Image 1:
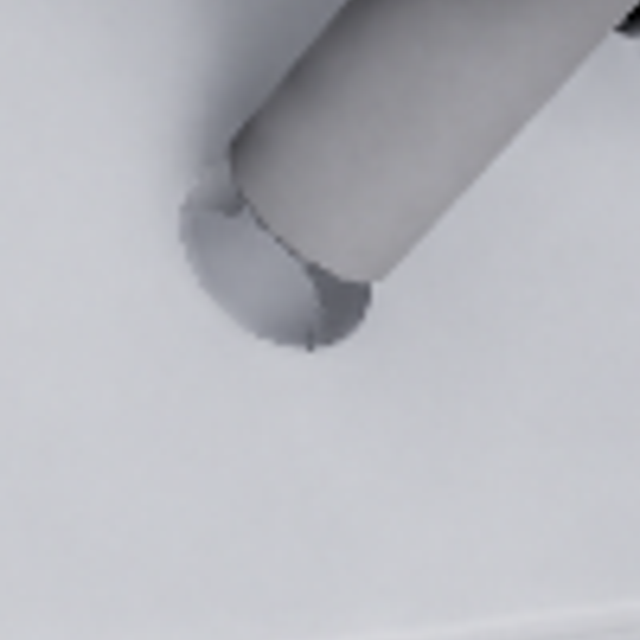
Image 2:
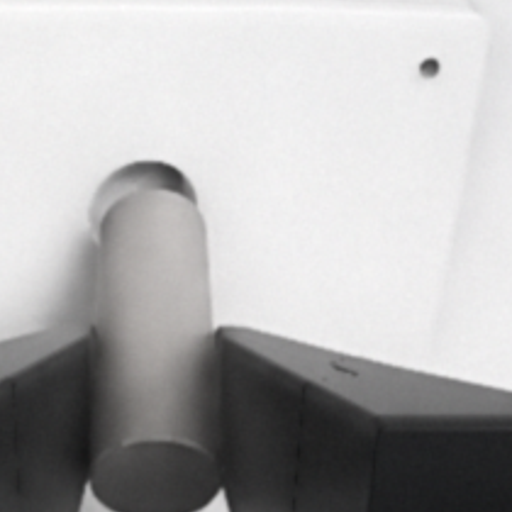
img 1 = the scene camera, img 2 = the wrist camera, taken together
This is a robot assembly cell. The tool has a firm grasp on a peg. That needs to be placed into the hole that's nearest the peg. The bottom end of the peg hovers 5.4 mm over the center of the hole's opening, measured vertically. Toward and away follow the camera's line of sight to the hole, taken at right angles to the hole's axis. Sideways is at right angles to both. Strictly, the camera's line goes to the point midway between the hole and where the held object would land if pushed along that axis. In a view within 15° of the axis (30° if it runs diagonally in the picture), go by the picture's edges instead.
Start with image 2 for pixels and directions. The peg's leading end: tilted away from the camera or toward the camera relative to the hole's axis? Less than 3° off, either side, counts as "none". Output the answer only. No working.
toward
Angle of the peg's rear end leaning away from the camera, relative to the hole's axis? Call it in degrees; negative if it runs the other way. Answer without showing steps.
3.7
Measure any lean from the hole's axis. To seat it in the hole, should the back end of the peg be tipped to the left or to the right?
right
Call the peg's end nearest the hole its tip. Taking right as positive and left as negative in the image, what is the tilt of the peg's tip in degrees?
17.1°
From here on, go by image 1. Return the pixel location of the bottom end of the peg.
(308, 209)
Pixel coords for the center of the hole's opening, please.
(278, 252)
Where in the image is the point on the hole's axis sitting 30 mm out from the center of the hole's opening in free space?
(491, 21)
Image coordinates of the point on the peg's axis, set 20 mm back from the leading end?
(471, 22)
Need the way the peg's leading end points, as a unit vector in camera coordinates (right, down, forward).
[-0.55, 0.67, 0.50]
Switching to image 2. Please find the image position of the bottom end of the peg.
(153, 231)
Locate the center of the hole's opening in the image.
(143, 212)
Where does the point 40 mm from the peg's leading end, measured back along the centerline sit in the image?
(155, 426)
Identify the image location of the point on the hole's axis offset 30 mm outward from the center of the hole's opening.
(198, 308)
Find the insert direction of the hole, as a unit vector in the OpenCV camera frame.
[-0.23, -0.52, 0.82]
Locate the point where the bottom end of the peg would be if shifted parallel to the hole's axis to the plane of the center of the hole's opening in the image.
(144, 216)
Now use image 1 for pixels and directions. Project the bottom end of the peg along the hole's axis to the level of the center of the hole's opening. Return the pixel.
(274, 245)
